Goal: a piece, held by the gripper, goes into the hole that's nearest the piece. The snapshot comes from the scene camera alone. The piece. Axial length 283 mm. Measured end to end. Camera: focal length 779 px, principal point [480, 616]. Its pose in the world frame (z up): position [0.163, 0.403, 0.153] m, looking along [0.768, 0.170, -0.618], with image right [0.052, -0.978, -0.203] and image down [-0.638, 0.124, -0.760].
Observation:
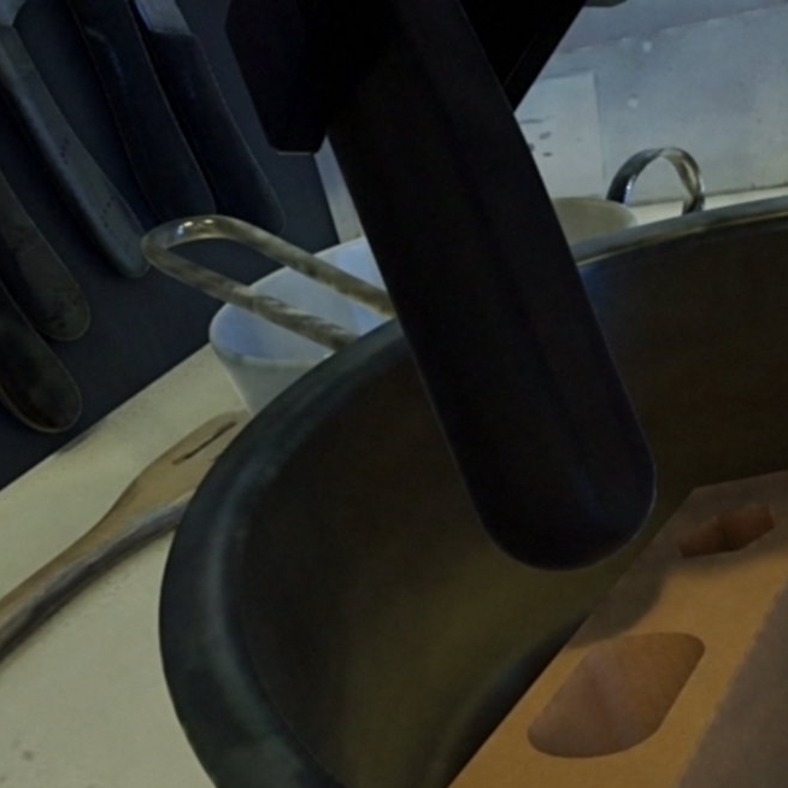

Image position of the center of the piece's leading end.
[598, 563]
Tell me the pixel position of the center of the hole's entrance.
[616, 689]
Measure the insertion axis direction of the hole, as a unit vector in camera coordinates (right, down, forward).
[0.40, 0.85, 0.36]
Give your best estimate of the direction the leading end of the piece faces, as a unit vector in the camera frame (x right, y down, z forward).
[0.39, 0.92, 0.01]
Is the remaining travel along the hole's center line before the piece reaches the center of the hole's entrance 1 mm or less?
No
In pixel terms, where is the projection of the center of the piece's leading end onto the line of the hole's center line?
[577, 596]
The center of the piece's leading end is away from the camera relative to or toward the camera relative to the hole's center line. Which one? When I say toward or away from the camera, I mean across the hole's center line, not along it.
Away
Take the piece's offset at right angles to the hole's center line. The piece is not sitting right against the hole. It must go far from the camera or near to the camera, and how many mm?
Near to the camera, by 8.7 mm.
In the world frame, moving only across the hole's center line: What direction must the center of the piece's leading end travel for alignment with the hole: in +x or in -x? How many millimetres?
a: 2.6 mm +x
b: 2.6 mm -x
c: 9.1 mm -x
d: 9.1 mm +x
c
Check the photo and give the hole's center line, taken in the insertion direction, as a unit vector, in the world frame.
[-0.24, -0.22, -0.94]
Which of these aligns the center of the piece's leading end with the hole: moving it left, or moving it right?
Left
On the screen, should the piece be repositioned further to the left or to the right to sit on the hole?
It should be repositioned further to the left.
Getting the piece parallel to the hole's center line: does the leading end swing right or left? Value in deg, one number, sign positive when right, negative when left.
-1
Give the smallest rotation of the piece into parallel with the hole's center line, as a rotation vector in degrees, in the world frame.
[5, -20, 4]
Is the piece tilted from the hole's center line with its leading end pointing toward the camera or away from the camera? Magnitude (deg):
Toward, 21°
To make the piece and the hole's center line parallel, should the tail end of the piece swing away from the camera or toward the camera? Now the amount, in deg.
Toward, 21°
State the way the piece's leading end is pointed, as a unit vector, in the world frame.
[-0.56, -0.27, -0.78]
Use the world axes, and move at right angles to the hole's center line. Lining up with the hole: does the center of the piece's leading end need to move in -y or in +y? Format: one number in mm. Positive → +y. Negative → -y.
3.2
